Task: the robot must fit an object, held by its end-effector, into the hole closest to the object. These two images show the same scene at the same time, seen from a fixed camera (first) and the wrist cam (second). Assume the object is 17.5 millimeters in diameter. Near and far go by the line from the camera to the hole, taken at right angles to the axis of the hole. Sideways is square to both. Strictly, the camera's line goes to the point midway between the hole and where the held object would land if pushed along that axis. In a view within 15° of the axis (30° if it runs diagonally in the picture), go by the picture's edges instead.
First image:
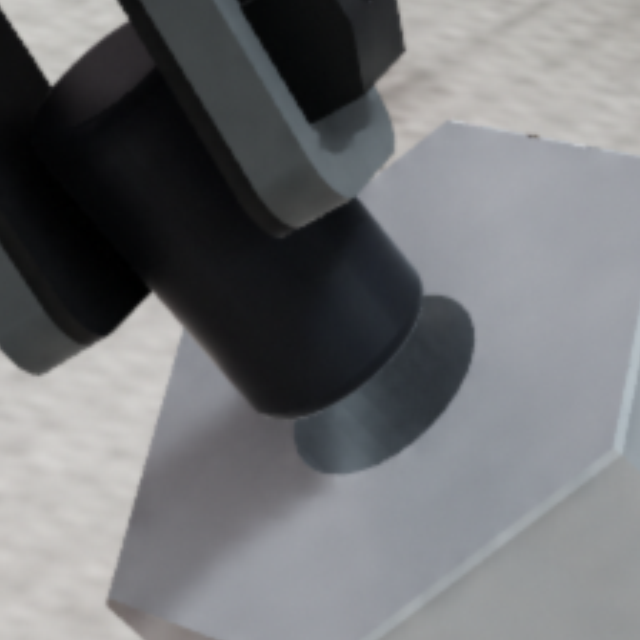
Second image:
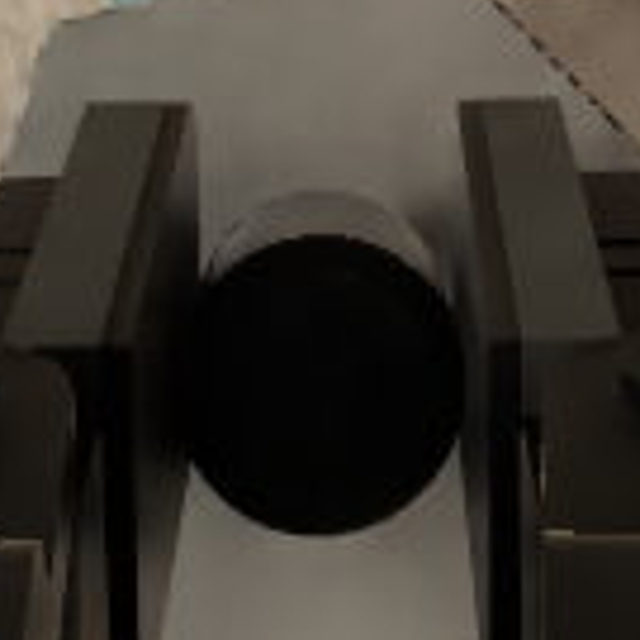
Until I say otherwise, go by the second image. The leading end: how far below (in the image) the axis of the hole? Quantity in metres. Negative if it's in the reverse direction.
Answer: 0.000
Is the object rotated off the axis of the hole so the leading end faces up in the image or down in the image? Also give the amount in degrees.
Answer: up, 10°
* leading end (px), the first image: (345, 352)
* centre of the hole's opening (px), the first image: (383, 383)
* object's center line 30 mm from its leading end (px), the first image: (122, 85)
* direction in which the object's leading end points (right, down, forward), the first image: [0.59, 0.69, 0.41]
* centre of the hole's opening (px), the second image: (318, 317)
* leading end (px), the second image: (322, 312)
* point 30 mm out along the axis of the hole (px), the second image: (312, 298)
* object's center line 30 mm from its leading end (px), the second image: (320, 384)
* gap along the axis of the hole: 0.005 m
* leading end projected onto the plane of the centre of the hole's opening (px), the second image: (323, 314)
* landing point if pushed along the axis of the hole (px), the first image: (379, 387)
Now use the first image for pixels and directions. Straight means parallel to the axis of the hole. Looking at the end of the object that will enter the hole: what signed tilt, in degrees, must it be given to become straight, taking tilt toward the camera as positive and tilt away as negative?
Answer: -9°
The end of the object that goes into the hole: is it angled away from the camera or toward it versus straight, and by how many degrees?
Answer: Toward the camera, 9°
